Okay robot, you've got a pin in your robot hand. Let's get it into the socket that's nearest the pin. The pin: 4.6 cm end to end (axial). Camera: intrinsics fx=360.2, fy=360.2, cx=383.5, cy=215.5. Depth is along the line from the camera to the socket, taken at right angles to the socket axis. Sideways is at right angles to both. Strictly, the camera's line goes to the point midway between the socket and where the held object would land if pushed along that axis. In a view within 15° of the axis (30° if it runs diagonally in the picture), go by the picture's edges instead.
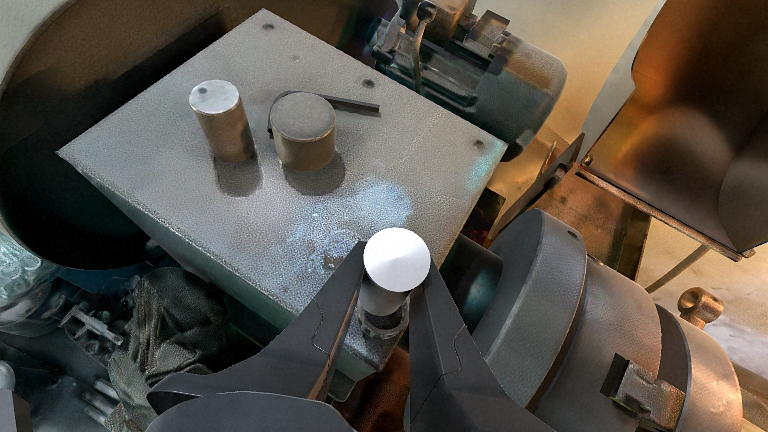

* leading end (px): (380, 292)
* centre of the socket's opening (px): (385, 306)
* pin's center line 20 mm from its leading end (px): (386, 280)
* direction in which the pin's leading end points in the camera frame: [-0.12, 0.44, 0.89]
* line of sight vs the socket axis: 15°
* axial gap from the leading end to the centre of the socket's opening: 6.4 mm
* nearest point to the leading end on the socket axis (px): (387, 302)
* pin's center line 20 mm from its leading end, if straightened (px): (387, 279)
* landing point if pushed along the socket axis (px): (378, 296)
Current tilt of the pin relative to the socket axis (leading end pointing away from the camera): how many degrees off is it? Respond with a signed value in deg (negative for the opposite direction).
1
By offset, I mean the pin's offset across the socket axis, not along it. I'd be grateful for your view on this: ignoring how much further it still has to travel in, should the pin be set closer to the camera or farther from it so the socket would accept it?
closer
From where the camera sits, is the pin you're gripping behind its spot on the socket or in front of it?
Behind
